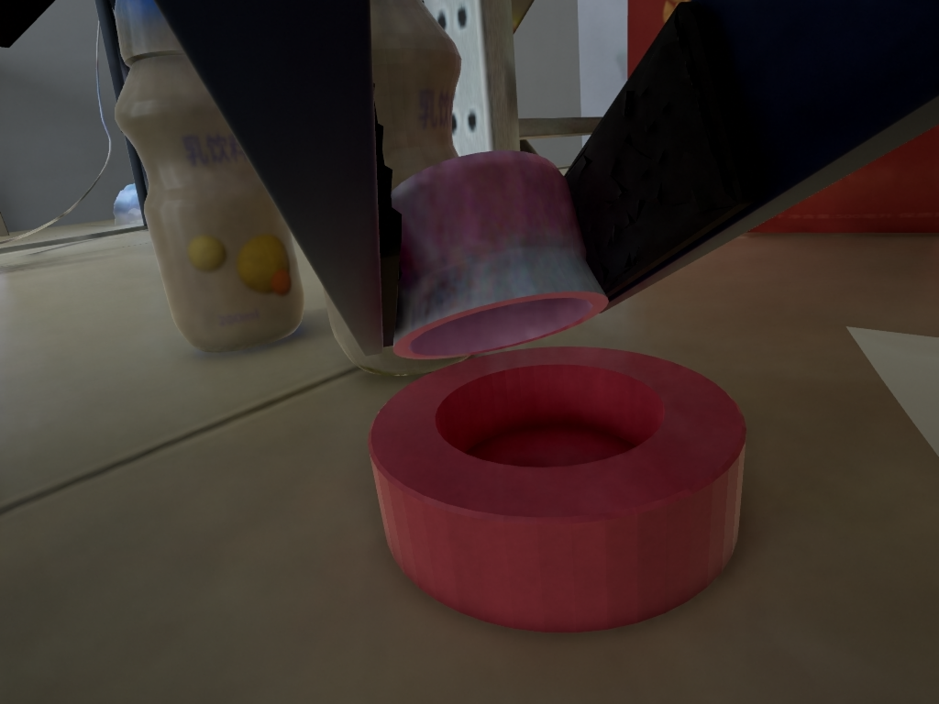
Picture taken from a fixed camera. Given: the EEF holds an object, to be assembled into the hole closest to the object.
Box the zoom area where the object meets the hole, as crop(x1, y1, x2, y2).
crop(200, 90, 710, 600)
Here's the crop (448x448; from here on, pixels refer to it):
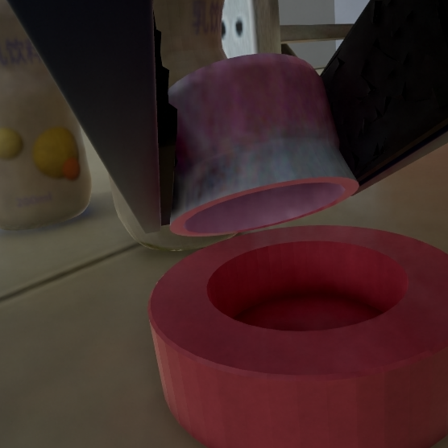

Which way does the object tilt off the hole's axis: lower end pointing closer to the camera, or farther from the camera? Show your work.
If it were straight, the object would be seen about 73° from end-on
It's seen about 102° from end-on
Its top leans 102 - 73 = 29° farther from the camera, so its lower end points closer to the camera
Answer: closer

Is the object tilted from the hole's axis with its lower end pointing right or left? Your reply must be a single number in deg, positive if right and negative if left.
9
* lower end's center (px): (263, 211)
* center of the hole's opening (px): (303, 277)
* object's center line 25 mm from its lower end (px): (237, 99)
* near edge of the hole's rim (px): (312, 330)
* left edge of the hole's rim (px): (207, 283)
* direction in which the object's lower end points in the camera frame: [0.21, 0.96, -0.18]
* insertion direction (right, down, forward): [0.11, 0.94, 0.33]
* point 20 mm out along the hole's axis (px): (298, 186)
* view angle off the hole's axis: 64°
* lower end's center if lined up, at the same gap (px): (299, 208)
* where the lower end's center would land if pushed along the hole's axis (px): (270, 278)
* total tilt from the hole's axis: 30°
